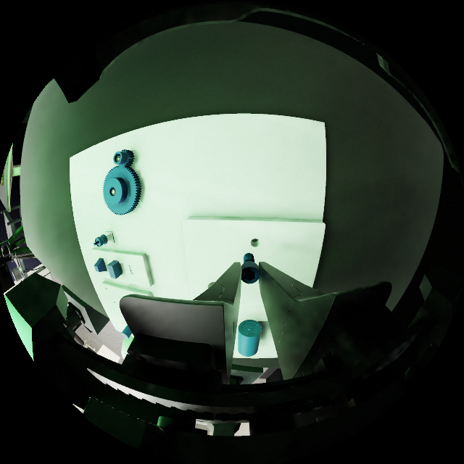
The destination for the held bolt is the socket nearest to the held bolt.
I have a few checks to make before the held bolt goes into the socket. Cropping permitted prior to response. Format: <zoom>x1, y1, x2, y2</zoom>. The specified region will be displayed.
<zoom>210, 210, 310, 310</zoom>
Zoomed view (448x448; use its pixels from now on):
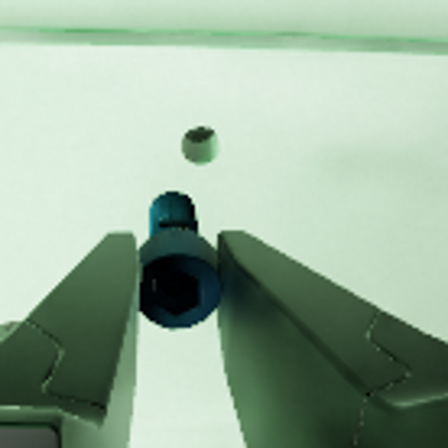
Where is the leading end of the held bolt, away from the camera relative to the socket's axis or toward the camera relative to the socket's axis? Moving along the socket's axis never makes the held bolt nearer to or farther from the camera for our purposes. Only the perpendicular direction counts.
Toward
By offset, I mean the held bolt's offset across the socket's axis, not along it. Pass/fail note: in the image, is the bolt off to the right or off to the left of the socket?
Off to the left
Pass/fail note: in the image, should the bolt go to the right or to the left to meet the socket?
To the right
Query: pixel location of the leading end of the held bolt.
(172, 210)
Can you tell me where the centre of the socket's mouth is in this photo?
(201, 145)
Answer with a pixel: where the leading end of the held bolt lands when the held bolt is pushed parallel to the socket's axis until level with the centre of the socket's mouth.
(169, 135)
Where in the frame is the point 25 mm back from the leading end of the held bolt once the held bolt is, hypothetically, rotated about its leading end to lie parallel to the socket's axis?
(173, 285)
